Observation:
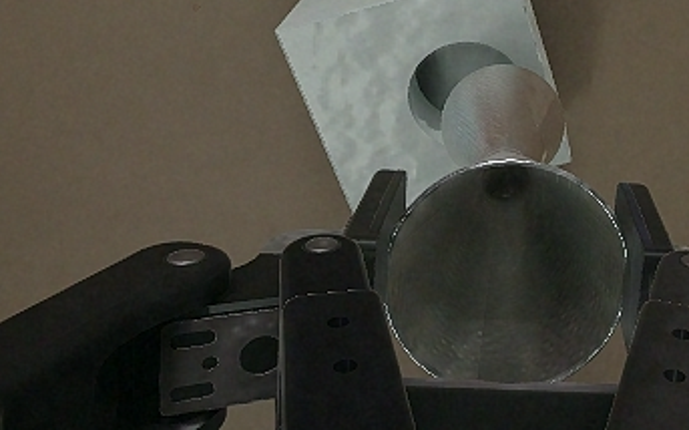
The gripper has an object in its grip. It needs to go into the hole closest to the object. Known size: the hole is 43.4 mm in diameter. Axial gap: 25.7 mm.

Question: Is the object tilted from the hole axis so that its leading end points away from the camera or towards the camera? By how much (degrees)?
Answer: 12 degrees away
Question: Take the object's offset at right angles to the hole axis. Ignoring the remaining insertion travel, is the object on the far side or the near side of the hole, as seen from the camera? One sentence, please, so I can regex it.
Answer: It is on the near side.
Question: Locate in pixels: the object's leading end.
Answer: (503, 124)
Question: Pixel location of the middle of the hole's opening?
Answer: (467, 96)
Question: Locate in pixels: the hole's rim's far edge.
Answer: (465, 148)
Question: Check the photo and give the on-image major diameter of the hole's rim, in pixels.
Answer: 118
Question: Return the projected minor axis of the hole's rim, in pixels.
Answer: 106
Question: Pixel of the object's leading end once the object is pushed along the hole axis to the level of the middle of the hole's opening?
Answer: (503, 94)
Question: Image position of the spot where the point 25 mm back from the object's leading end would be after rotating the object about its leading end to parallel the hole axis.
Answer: (503, 160)
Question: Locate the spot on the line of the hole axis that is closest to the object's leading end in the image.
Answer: (464, 127)
